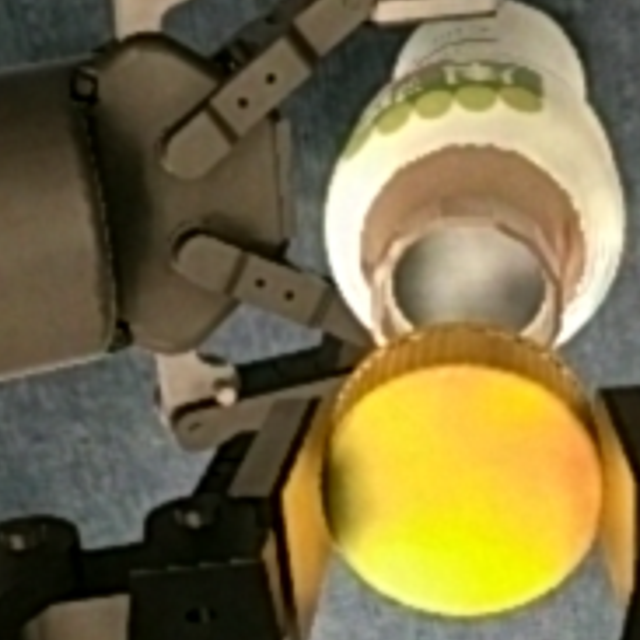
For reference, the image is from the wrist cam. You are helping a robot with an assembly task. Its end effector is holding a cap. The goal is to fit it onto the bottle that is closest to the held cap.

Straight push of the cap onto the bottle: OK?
Not yet. Swing the cap's tail end 3° away from the viewer, pivoting on its leading end. Shift the cap 8.7 mm toward the viewer. Then push it straight on.
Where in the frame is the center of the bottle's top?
(466, 310)
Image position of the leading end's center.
(463, 445)
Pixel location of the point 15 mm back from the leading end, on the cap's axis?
(462, 493)
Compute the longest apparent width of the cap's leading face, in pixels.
265 px
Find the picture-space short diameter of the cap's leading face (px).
237 px
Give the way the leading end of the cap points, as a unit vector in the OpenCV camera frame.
[-0.06, -0.27, 0.96]
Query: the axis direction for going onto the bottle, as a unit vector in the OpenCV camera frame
[-0.05, -0.32, 0.94]
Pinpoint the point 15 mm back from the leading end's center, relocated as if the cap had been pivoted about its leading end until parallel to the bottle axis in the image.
(461, 498)
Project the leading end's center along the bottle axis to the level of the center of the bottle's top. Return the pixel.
(466, 356)
